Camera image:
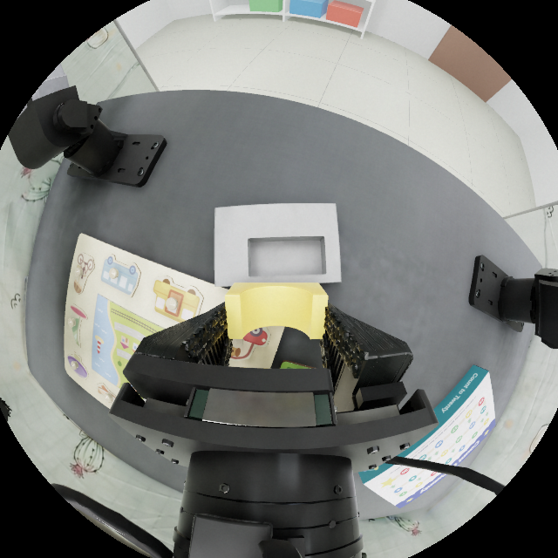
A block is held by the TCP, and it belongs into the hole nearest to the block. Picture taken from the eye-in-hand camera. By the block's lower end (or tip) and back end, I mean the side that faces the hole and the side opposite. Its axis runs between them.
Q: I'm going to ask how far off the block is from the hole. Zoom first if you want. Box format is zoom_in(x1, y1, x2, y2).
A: zoom_in(190, 180, 390, 380)
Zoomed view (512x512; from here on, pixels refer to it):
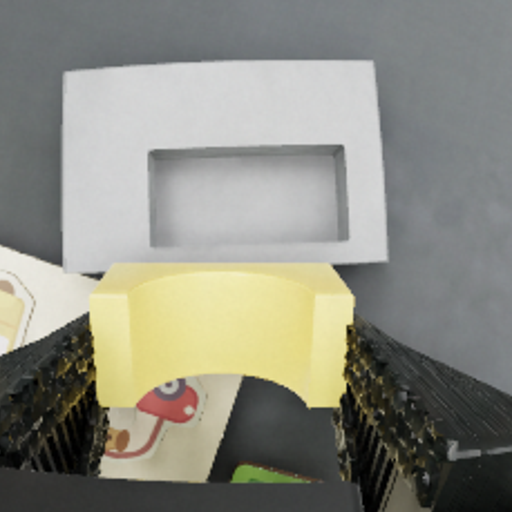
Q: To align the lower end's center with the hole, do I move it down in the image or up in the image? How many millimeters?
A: Up, 33.6 mm
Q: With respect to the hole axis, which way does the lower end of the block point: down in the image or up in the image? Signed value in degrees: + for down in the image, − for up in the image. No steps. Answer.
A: -15
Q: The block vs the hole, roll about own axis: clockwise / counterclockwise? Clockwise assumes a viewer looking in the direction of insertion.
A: Clockwise
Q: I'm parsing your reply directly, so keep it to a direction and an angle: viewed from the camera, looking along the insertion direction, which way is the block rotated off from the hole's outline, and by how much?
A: clockwise 2°
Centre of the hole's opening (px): (248, 194)
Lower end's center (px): (221, 313)
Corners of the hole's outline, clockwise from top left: (147, 149), (344, 144), (350, 241), (149, 248)
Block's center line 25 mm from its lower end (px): (221, 350)
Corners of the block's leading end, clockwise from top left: (112, 262), (330, 262), (324, 359), (118, 359)
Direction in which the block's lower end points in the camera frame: [-0.01, -0.23, 0.97]
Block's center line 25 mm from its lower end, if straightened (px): (220, 323)
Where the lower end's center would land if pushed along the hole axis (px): (221, 310)
